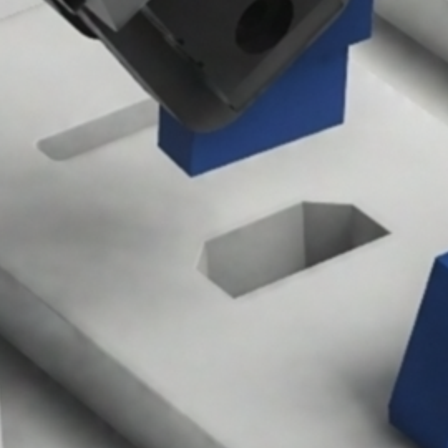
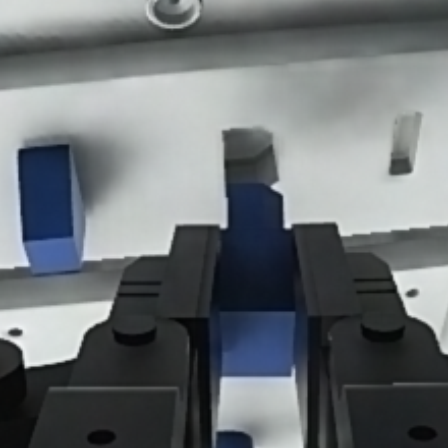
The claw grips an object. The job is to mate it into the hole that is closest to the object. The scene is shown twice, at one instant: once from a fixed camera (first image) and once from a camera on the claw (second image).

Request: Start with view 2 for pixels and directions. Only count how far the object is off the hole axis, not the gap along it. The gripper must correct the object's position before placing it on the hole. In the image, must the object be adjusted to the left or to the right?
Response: To the right

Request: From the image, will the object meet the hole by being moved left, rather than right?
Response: No

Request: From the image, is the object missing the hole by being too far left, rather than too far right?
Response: Yes

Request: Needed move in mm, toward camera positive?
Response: -5 mm

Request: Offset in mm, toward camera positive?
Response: 5 mm

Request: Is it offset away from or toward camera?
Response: Toward

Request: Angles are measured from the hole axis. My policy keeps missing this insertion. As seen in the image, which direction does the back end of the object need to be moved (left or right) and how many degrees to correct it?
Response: Right, 6 degrees
